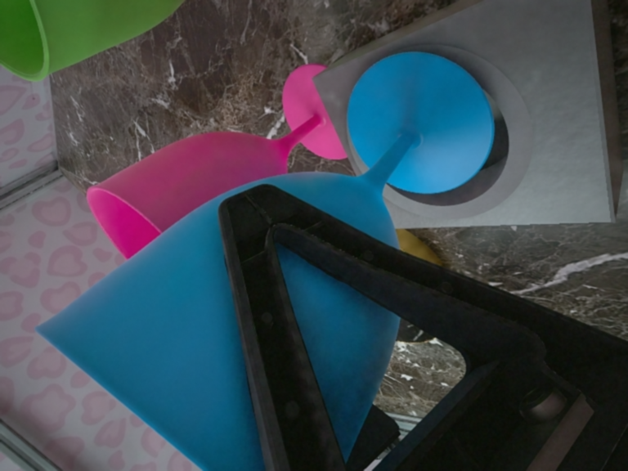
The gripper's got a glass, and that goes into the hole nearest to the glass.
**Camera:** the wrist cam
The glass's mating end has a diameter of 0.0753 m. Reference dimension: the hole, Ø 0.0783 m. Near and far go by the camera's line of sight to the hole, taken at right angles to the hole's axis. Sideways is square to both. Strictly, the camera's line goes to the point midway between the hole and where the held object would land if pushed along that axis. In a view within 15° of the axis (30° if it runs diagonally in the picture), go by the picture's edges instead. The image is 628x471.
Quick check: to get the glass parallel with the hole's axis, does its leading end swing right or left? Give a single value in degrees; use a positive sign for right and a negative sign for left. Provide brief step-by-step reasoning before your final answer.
Leading end at [414, 130]
50 mm back along its center line: [370, 184]
If it were straight, that would be at [367, 183]
The difference has a component of 3.0 px right
At about 2.32 px/mm, that's 3.0 / 2.32 = 1.3 mm
Its rear end leans asin(1.3 / 50) = 1° that way, so its leading end points left
=> 1
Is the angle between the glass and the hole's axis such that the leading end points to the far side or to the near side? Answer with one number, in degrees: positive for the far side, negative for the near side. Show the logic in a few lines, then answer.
Leading end at [414, 130]
50 mm back along its center line: [370, 184]
If it were straight, that would be at [367, 183]
The difference has a component of 1.0 px to the near side
At about 1.69 px/mm, that's 1.0 / 1.69 = 0.6 mm
Its rear end leans asin(0.6 / 50) = 1° that way, so its leading end points to the far side
=> 1
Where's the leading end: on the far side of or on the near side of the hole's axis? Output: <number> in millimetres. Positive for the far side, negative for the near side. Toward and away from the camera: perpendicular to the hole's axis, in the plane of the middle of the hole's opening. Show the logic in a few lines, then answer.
Leading end at [414, 130], hole at [426, 144]
Gap along the axis ≈ 5.0 mm
Pushed straight in, it lands at [418, 125]
Its miss has a component of 9.1 px to the near side
Scale that way ≈ 1.71 px/mm
Offset = 9.1 / 1.71 = 5.3 mm
=> -5.3
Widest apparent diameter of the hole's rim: 152 px
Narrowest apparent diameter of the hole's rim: 134 px
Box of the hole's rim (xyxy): [361, 67, 508, 205]
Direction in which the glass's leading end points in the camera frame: [0.53, -0.63, 0.57]
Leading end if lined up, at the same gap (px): [423, 149]
